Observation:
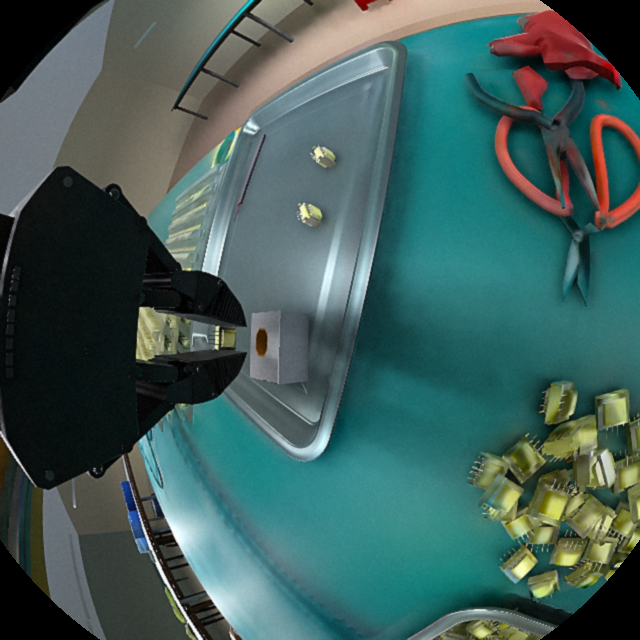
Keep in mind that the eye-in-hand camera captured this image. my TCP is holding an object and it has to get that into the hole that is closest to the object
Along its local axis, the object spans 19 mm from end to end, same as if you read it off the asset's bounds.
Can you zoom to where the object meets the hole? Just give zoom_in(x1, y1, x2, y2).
zoom_in(180, 290, 280, 390)
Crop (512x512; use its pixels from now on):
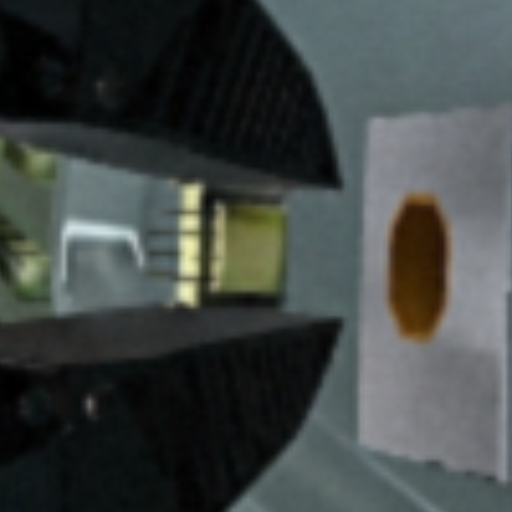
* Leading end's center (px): (277, 249)
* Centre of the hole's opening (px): (417, 267)
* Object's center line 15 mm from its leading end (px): (185, 244)
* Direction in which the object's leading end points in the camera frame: [0.68, 0.08, 0.72]
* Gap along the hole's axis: 20.1 mm
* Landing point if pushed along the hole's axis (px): (393, 254)
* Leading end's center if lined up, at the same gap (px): (299, 263)
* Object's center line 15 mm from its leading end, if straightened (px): (184, 245)
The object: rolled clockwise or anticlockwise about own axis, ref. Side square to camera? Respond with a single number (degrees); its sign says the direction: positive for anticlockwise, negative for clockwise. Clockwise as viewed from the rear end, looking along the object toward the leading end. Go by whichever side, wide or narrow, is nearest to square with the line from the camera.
0
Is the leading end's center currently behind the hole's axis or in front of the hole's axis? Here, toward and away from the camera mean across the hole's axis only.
Behind
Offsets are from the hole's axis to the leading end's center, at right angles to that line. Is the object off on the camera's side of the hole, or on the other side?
the other side
